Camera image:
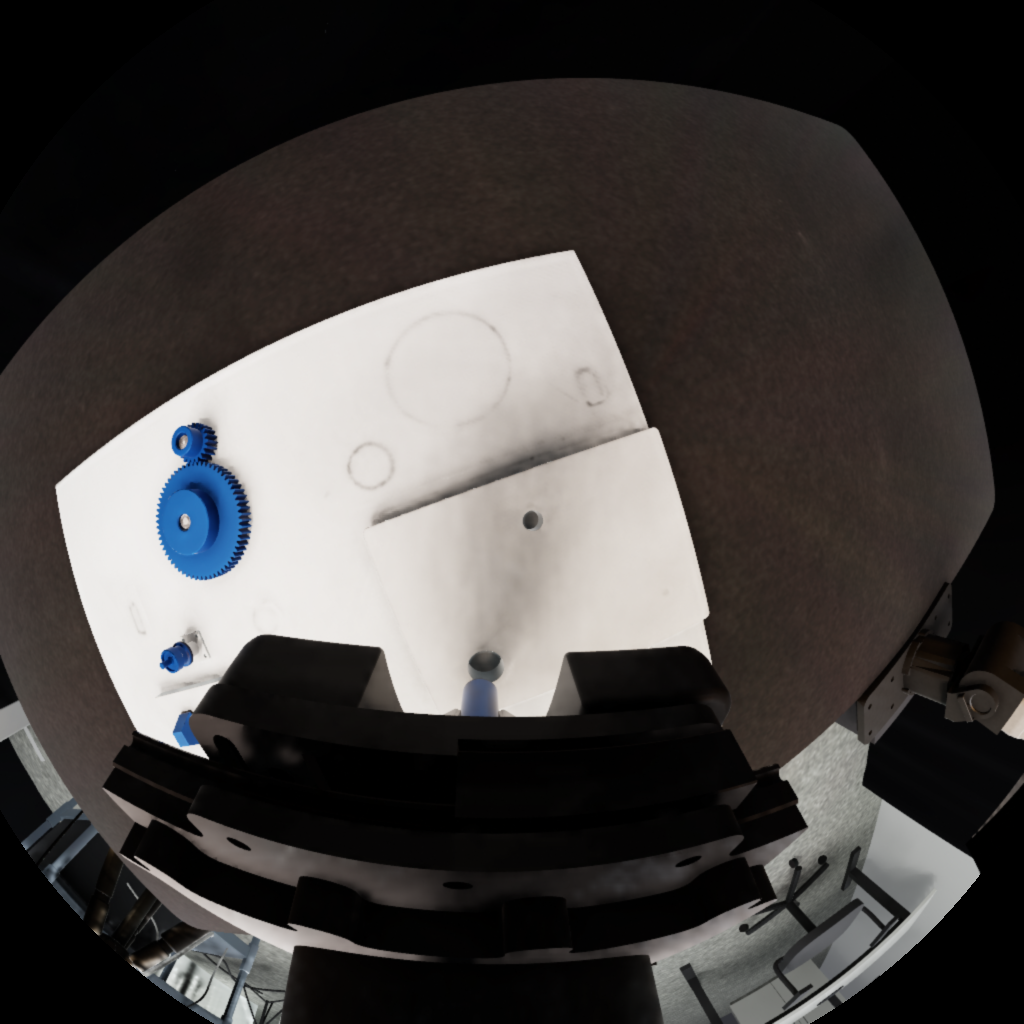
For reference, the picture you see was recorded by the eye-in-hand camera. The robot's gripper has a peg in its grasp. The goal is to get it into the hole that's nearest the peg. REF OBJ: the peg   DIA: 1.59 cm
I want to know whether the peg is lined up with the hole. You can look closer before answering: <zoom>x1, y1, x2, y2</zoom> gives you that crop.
<zoom>410, 640, 530, 760</zoom>
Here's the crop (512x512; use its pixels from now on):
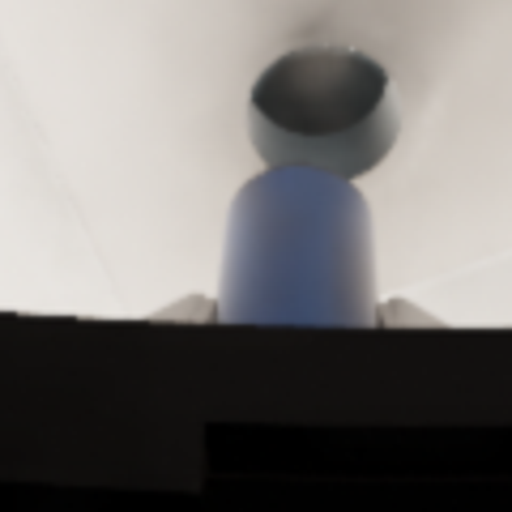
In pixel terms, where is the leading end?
(299,228)
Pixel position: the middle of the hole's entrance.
(324,116)
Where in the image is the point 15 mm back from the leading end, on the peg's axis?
(297,291)
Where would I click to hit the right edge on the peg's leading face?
(374,220)
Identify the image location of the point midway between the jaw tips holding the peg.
(288,332)
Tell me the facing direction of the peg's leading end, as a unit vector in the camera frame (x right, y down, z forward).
[-0.06, 0.00, 1.00]
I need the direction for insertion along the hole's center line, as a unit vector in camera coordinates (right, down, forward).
[-0.12, -0.03, 0.99]
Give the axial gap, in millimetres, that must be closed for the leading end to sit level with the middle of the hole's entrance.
12 mm
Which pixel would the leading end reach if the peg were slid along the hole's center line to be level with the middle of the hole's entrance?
(294,180)
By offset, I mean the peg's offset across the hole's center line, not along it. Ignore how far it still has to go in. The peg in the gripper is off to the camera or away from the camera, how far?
Away from the camera, 8 mm.
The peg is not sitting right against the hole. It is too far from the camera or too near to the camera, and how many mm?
Too far from the camera, by 8 mm.
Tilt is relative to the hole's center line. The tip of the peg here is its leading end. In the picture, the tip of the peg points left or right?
right
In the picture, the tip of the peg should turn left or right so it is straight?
left
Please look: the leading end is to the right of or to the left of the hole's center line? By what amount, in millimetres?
4 mm left
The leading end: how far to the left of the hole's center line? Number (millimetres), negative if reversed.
4
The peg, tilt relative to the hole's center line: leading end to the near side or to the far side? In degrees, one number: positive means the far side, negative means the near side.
2
